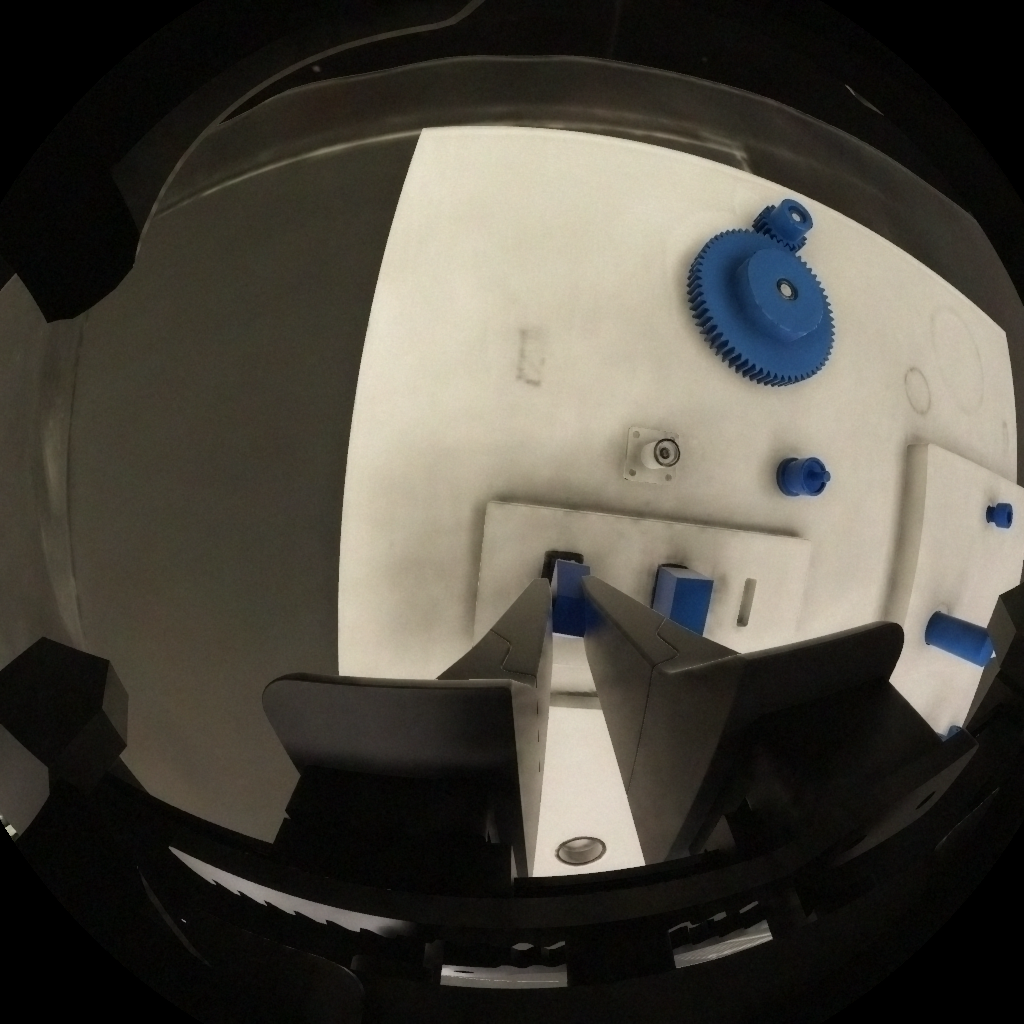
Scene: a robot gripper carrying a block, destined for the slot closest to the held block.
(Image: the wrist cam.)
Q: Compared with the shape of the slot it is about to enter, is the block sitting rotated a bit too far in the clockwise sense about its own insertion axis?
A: Yes
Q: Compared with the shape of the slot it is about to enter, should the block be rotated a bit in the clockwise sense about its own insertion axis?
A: No
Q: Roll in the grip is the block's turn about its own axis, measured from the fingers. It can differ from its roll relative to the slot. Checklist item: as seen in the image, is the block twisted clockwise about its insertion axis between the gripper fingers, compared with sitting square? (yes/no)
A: Yes
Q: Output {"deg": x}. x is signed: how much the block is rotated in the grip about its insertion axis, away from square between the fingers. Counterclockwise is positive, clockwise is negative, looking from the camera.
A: {"deg": -14.4}
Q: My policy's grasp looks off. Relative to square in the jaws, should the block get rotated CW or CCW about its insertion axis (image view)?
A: CCW
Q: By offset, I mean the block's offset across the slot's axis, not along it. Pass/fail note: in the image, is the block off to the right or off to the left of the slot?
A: Off to the right
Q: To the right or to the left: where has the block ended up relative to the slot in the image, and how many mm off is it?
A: To the right, 0.6 mm
